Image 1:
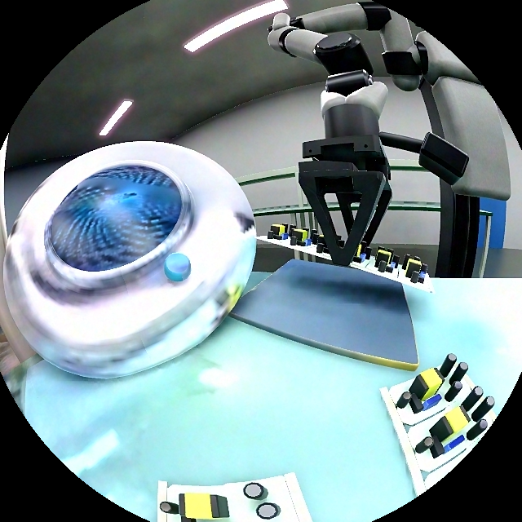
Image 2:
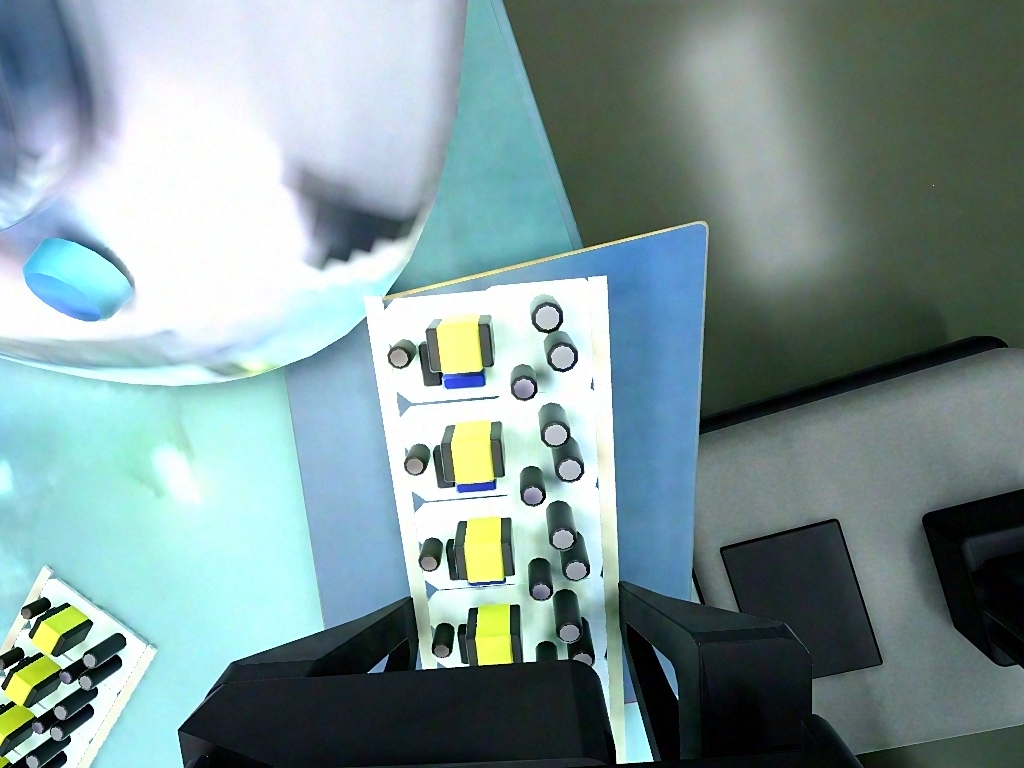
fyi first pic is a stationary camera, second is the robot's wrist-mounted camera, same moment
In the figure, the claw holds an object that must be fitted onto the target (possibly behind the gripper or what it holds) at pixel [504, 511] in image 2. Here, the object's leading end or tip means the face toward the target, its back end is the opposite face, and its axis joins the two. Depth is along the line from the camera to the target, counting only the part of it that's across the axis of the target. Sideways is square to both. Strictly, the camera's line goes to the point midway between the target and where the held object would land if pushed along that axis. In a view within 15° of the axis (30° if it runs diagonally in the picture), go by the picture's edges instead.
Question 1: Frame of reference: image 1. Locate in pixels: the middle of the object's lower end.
(343, 255)
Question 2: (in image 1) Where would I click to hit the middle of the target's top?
(330, 289)
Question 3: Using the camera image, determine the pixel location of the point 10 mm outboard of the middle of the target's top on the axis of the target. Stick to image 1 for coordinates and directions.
(330, 281)
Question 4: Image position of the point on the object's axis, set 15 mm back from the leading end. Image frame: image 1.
(346, 241)
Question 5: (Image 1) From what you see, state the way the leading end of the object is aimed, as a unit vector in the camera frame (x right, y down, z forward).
[-0.10, 0.95, 0.31]
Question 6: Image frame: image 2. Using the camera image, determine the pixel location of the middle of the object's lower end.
(514, 586)
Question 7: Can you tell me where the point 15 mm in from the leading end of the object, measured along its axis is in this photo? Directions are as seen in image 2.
(515, 619)
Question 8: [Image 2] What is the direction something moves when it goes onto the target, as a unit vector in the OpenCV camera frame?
[0.16, -0.11, 0.98]
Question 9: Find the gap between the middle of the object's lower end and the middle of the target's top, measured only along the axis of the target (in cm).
3.58 cm
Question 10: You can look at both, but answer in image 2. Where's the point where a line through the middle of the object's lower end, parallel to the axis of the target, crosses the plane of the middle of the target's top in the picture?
(529, 542)
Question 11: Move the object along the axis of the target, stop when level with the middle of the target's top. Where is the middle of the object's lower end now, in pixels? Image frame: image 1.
(343, 287)
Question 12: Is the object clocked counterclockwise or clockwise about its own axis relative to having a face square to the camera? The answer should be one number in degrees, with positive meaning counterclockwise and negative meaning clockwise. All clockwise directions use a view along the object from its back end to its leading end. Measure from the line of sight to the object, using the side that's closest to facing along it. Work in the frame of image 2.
4
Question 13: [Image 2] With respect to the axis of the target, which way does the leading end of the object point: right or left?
left
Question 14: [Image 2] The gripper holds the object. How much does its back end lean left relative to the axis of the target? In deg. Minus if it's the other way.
-12
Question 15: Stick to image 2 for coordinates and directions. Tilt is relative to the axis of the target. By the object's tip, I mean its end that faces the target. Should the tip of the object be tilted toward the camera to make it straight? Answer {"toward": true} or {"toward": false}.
{"toward": false}
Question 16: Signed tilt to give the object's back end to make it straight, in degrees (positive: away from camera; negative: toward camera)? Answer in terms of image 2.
-6°
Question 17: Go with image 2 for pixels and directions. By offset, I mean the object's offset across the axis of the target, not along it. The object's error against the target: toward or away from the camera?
Away
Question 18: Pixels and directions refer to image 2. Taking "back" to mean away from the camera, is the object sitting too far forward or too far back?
too far back
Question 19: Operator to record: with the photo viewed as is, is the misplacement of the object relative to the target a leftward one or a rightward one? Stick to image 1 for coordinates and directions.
Rightward
